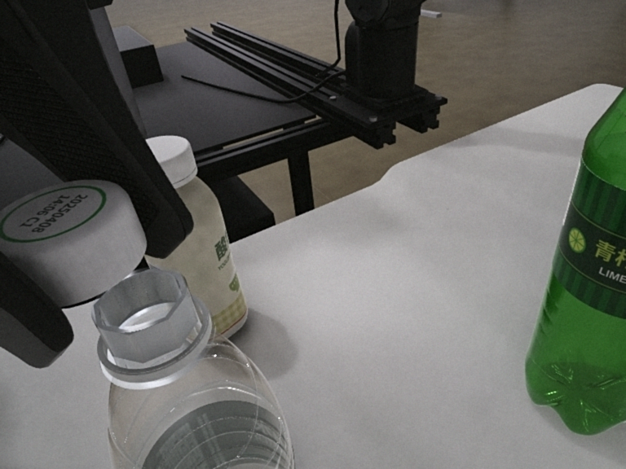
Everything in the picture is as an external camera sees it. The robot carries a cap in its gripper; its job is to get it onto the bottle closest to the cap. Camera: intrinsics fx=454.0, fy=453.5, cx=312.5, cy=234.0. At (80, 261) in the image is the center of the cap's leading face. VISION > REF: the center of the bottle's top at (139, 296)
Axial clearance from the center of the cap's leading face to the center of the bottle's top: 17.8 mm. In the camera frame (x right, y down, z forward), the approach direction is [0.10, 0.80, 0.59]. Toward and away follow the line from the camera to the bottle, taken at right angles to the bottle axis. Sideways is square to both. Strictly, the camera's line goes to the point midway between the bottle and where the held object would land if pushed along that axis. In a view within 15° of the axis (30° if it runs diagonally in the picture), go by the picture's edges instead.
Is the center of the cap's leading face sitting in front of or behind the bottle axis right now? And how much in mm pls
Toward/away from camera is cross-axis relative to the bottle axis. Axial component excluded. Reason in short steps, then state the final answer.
Lower end at (80, 261), bottle at (139, 296)
Gap along the axis ≈ 17.8 mm
Pushed straight on, it lands at (108, 314)
Its miss has a component of 2.7 px toward the viewer
Scale that way ≈ 2.33 px/mm
Offset = 2.7 / 2.33 = 1.2 mm
=> in front, 1.2 mm

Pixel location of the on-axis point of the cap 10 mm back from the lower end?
(62, 227)

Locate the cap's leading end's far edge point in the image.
(68, 232)

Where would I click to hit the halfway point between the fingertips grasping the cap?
(122, 287)

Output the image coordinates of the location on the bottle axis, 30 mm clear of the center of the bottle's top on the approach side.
(97, 202)

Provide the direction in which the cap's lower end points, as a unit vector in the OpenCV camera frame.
[0.10, 0.80, 0.59]

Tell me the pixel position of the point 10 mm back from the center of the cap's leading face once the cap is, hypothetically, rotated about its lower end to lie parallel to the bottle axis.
(62, 227)
